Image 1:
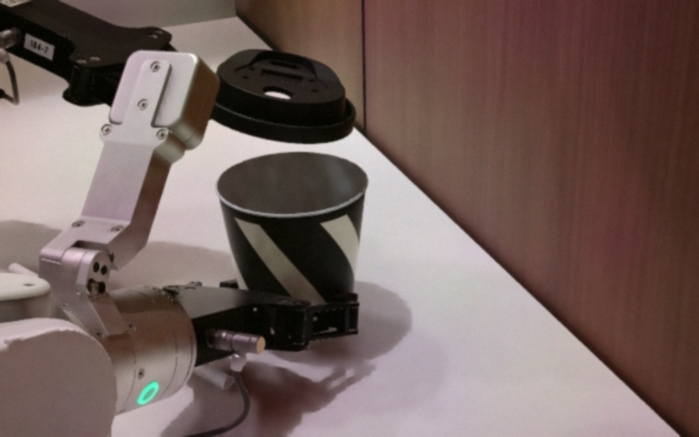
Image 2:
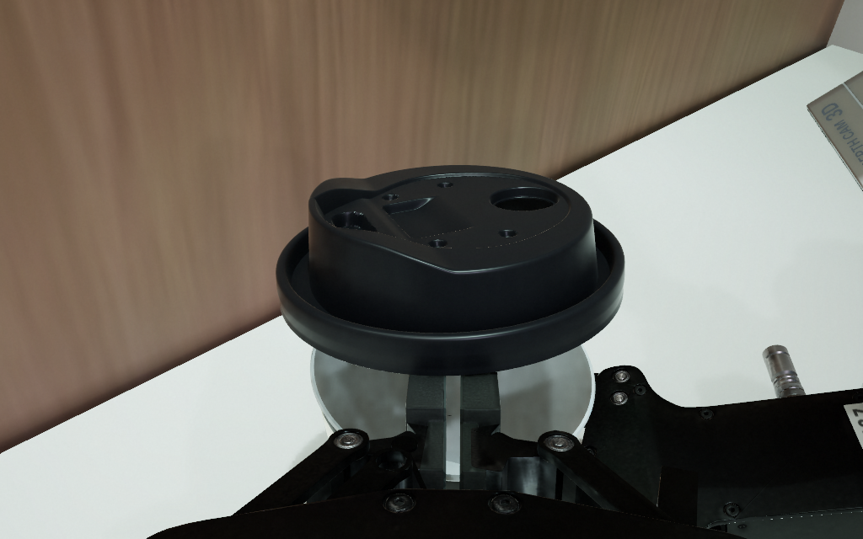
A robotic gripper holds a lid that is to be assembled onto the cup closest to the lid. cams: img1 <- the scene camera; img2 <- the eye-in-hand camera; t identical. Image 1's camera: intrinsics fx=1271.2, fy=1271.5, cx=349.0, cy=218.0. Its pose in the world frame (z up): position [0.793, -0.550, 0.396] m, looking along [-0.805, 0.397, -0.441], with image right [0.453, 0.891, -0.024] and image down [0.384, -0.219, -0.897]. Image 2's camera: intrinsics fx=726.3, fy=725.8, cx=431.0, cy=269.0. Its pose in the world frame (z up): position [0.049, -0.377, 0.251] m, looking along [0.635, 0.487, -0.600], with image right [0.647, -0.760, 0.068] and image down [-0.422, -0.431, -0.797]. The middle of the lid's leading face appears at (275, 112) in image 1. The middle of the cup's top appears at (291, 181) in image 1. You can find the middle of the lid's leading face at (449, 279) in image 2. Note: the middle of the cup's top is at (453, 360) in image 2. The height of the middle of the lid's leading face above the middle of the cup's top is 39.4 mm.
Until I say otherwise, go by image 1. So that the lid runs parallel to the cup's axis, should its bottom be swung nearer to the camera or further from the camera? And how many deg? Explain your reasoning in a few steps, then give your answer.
If it were straight, the lid would be seen about 69° from end-on
It's seen about 70° from end-on
Its top leans 70 - 69 = 1° further from the camera, so its bottom points nearer to the camera
Final answer: Further, 1°

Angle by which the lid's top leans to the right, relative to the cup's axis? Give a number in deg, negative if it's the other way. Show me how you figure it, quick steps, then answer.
Bottom at (275, 112)
20 mm back along its center line: (281, 79)
If it were straight, that would be at (274, 78)
The difference has a component of 7.8 px to the right
At about 1.79 px/mm, that's 7.8 / 1.79 = 4.4 mm
Its top leans asin(4.4 / 20) = 13° that way, so its bottom points to the left
Final answer: +13

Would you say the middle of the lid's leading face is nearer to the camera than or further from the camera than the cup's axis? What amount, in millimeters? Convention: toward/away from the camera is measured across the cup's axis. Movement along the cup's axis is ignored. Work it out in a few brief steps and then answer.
Image 1: bottom at (275, 112), cup at (291, 181)
Image 2: bottom at (449, 279), cup at (453, 360)
Let g be the gap along the axis, d the offset away from image 1's camera, and s the offset to the right in image 1
s ≈ -7.0 mm
In image 1 it looks 39.4 mm out along the axis: 0.91 g + 0.41 d = 39.4
In image 2 it looks -3.5 mm across the axis (right is positive): -0.84 d - 0.54 s = -3.5
Solving: g = 39.4 mm, d = 8.7 mm
Final answer: Further, 8.7 mm

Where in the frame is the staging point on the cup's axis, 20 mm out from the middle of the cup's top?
(290, 149)

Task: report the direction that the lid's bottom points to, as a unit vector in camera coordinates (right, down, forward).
[-0.19, 0.89, 0.41]

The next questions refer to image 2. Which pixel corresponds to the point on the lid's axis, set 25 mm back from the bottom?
(446, 191)

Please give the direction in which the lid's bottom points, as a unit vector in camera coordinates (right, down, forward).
[0.04, 0.90, 0.44]

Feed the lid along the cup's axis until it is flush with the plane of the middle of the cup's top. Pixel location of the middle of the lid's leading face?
(438, 383)

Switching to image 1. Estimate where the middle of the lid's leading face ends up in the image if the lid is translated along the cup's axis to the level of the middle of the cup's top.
(279, 175)

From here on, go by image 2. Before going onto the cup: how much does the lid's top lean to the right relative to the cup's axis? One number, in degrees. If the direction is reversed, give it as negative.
-7

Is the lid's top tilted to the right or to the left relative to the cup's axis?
Left
